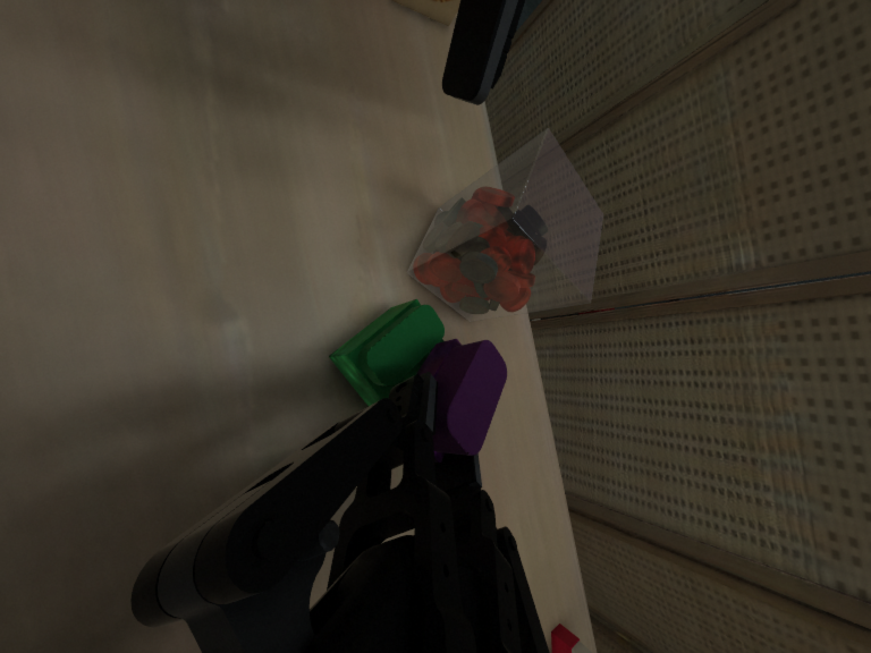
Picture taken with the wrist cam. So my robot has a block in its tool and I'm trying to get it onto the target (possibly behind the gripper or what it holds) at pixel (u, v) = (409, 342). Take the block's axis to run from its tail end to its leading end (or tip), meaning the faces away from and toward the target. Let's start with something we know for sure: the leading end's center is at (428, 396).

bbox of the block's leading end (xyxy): [382, 342, 461, 460]
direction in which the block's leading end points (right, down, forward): [-0.71, 0.23, 0.67]
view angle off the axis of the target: 31 degrees
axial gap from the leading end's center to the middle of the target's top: 8.1 mm
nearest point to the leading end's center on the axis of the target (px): (417, 342)
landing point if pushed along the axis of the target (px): (420, 394)

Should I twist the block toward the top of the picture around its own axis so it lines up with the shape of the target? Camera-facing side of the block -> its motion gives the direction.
yes

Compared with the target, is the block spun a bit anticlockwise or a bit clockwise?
anticlockwise

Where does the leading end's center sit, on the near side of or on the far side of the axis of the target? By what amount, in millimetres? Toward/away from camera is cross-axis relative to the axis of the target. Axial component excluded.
9.5 mm to the far side

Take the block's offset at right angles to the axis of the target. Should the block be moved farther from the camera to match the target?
No

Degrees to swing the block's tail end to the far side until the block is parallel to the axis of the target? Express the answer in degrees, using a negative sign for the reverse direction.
-9

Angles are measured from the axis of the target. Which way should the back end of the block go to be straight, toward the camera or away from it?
Toward the camera, by 9°.

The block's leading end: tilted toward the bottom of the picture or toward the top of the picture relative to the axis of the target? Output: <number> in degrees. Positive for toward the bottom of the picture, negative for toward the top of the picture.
8

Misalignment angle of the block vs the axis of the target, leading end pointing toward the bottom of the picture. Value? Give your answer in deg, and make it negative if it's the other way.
8
